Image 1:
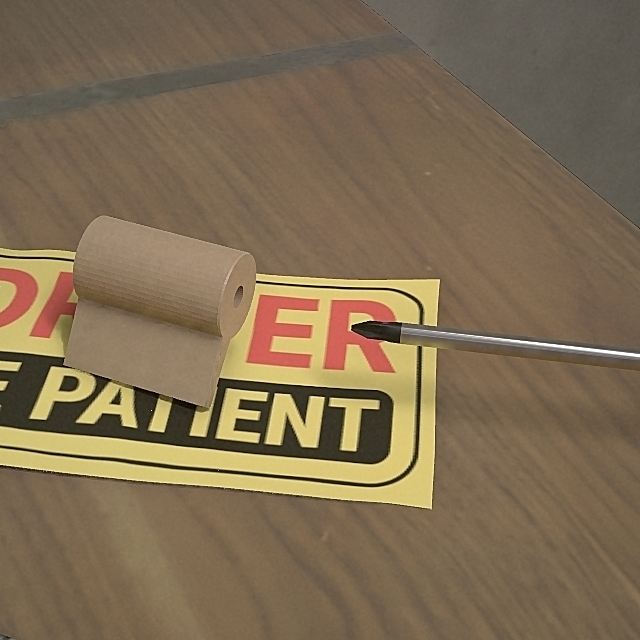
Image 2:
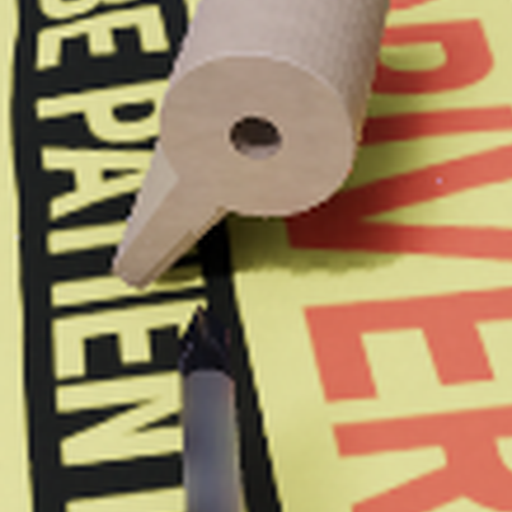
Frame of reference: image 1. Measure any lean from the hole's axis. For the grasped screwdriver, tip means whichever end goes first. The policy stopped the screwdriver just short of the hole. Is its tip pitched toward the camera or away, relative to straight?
Its tip is pitched toward the camera.

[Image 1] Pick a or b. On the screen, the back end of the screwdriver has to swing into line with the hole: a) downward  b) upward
a

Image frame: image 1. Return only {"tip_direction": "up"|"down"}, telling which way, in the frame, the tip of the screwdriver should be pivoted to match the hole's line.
{"tip_direction": "up"}

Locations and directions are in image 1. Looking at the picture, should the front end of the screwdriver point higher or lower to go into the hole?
higher
